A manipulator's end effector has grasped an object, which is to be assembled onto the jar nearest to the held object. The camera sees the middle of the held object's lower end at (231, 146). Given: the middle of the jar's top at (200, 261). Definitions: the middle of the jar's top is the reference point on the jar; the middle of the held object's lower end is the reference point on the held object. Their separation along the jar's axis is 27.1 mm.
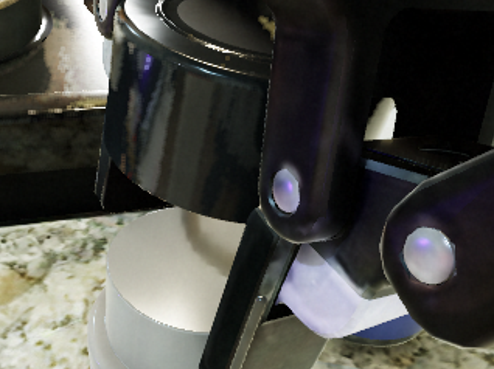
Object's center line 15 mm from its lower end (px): (252, 64)
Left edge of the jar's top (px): (108, 246)
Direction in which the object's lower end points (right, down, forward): [-0.13, 0.77, 0.62]
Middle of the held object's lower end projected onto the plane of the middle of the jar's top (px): (212, 261)
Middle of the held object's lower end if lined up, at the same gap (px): (217, 146)
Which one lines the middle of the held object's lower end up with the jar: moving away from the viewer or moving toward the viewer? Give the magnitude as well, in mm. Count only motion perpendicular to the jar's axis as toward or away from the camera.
0.6 mm toward
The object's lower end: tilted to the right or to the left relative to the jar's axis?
Left
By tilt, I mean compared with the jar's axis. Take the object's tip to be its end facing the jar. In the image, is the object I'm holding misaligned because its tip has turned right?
No
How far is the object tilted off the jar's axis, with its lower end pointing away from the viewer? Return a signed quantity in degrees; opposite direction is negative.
-1
